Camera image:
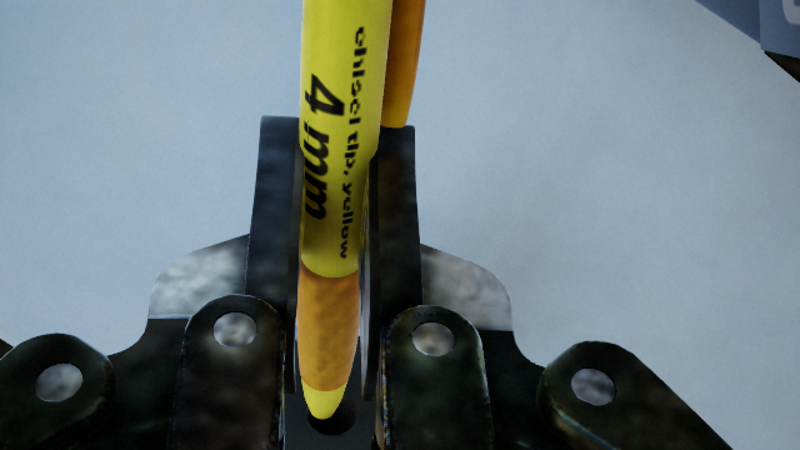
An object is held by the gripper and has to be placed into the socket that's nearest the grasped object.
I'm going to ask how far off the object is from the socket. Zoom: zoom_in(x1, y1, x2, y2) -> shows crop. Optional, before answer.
zoom_in(190, 270, 370, 450)
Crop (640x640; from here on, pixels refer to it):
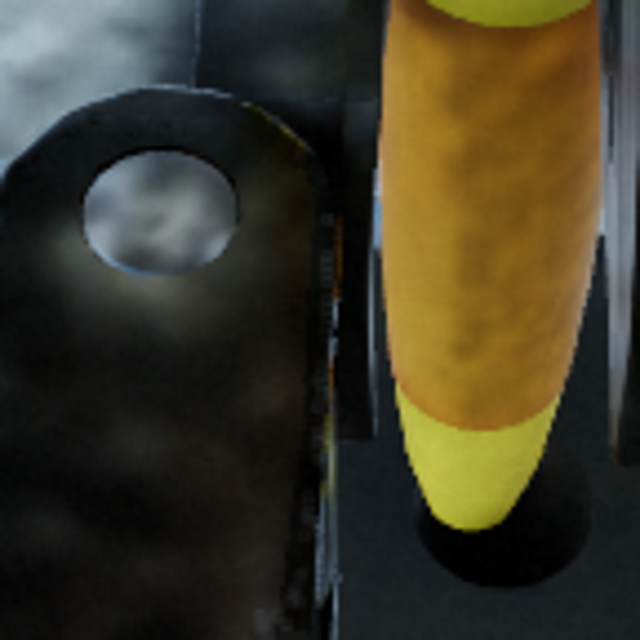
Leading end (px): [471, 495]
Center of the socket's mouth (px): [504, 506]
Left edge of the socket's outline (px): [412, 502]
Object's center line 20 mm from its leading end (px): [482, 301]
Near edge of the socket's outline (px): [499, 588]
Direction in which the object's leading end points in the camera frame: [-0.09, 0.67, 0.74]

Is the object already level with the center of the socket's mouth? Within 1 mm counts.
No
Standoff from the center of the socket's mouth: 8.8 mm
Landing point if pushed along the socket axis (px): [467, 570]

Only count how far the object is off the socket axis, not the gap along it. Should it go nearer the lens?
No

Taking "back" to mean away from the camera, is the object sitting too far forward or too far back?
too far forward

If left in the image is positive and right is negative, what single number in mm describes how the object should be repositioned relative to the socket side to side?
-2.0 mm

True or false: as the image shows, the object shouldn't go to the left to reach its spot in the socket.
True
